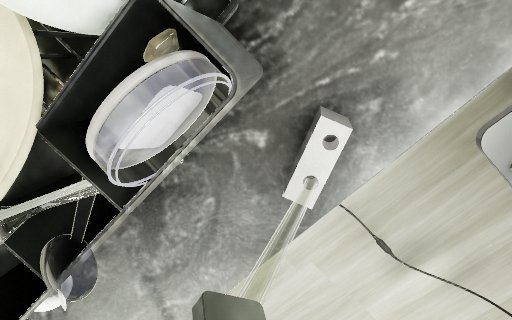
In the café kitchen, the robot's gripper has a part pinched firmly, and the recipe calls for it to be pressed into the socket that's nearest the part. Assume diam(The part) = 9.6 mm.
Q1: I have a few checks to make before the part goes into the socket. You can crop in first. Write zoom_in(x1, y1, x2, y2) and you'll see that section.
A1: zoom_in(280, 150, 380, 250)
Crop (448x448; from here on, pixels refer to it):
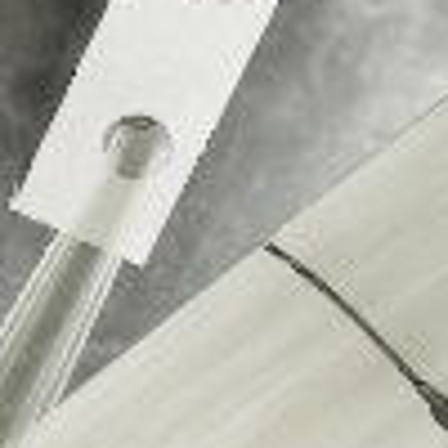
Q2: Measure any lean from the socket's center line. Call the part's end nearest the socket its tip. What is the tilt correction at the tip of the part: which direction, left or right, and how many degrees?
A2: Left, 7°
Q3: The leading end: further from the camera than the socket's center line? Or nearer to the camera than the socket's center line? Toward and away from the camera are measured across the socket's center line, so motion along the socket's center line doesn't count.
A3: nearer
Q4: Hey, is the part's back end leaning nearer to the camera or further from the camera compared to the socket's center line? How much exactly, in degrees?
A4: nearer, 4°
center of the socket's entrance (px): [136, 147]
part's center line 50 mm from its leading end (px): [91, 244]
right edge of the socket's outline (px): [172, 149]
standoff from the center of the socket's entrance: 5.6 mm
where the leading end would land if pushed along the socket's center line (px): [141, 138]
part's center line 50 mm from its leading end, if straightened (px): [136, 272]
